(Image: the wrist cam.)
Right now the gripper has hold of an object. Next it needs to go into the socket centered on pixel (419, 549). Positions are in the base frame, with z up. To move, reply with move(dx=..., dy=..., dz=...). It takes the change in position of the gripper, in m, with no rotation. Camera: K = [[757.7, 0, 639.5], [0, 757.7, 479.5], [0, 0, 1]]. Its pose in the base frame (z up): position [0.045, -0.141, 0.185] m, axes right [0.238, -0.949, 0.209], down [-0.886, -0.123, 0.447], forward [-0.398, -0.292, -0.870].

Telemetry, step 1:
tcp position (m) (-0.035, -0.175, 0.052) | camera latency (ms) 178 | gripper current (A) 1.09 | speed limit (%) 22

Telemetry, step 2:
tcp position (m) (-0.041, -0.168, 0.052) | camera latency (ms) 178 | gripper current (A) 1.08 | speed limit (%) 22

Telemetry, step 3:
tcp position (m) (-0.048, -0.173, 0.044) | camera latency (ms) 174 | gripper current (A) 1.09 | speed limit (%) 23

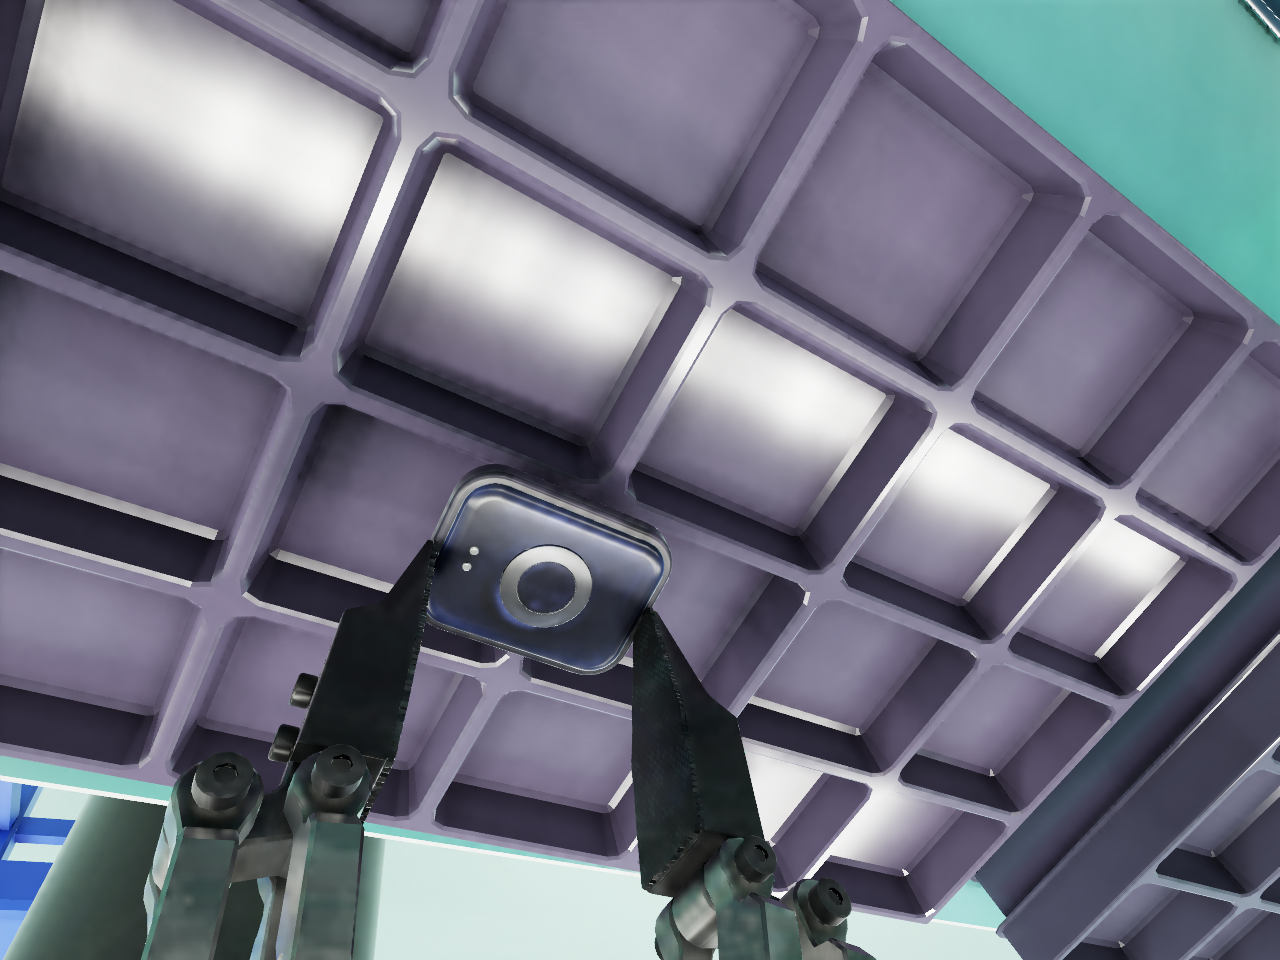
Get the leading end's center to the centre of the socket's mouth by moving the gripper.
move(dx=-0.009, dy=0.027, dz=-0.017)

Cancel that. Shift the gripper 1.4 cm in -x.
move(dx=-0.014, dy=0.000, dz=0.000)
